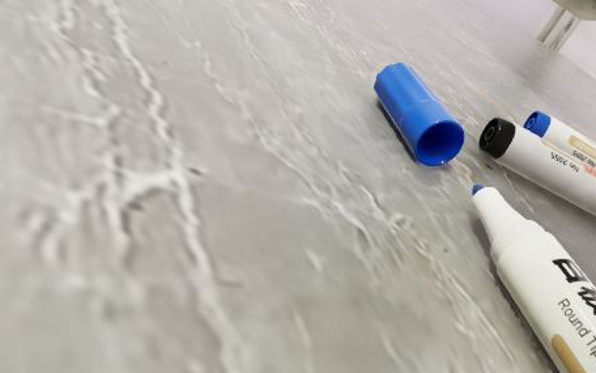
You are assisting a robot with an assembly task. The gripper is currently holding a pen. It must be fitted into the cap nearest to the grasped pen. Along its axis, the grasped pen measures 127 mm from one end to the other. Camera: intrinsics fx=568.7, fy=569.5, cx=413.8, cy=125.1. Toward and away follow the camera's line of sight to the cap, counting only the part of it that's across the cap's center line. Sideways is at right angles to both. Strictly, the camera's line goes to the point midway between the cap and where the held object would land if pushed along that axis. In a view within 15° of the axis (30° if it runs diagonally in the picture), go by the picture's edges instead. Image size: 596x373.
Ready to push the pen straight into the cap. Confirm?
Yes. It's lined up and straight, so push it straight in.
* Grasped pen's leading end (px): (475, 185)
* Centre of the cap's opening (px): (440, 144)
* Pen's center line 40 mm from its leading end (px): (572, 320)
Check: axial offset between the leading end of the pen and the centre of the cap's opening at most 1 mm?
No
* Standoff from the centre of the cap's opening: 17 mm
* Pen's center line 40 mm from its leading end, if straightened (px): (575, 319)
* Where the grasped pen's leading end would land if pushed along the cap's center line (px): (445, 145)
